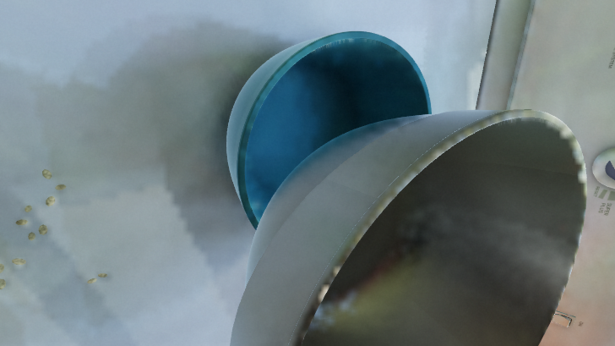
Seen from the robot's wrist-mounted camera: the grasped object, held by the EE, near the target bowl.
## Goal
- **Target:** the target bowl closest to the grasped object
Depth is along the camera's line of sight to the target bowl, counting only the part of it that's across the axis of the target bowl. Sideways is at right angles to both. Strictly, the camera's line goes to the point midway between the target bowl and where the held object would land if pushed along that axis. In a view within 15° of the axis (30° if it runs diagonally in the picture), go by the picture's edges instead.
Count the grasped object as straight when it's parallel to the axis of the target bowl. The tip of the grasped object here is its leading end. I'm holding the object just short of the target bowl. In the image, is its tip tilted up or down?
Down
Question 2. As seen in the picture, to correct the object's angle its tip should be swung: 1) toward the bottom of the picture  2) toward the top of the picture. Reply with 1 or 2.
2
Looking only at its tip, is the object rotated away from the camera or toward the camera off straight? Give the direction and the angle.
Away from the camera, 2°
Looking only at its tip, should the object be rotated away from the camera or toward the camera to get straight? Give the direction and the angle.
Toward the camera, 2°
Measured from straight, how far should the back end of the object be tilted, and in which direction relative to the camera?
2°, away from the camera
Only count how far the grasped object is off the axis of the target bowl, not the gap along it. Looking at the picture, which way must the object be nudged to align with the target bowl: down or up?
Up
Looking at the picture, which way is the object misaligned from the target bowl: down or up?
Down
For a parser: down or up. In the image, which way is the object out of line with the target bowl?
down
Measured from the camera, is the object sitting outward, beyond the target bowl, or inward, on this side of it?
Inward
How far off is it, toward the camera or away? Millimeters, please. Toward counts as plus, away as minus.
+11.1 mm
